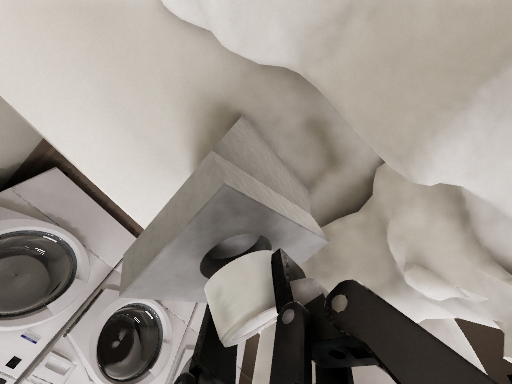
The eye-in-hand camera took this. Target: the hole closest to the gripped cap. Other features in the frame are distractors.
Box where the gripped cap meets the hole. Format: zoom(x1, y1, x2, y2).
zoom(150, 210, 310, 370)
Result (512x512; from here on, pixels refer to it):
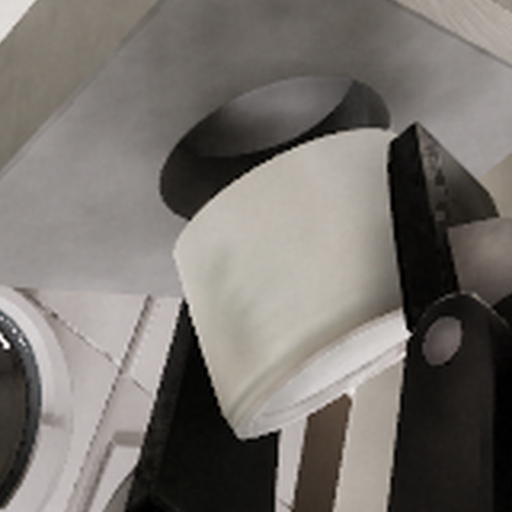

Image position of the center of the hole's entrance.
[282, 157]

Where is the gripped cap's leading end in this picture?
[297, 200]

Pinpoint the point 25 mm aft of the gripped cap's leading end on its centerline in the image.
[359, 345]

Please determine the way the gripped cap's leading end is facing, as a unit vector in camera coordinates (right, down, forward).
[-0.42, -0.69, 0.59]

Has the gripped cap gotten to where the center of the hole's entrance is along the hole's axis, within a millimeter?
No

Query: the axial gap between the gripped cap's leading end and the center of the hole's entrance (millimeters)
10.3 mm

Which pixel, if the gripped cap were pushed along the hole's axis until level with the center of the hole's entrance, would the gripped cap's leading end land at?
[281, 151]

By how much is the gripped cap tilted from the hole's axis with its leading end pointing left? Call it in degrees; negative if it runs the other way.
4.4

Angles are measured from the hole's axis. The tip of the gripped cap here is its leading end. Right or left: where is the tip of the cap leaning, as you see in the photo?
left

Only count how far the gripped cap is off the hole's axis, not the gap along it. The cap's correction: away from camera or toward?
Away from the camera.

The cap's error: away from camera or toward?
Toward the camera.

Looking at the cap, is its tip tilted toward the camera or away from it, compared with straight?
toward
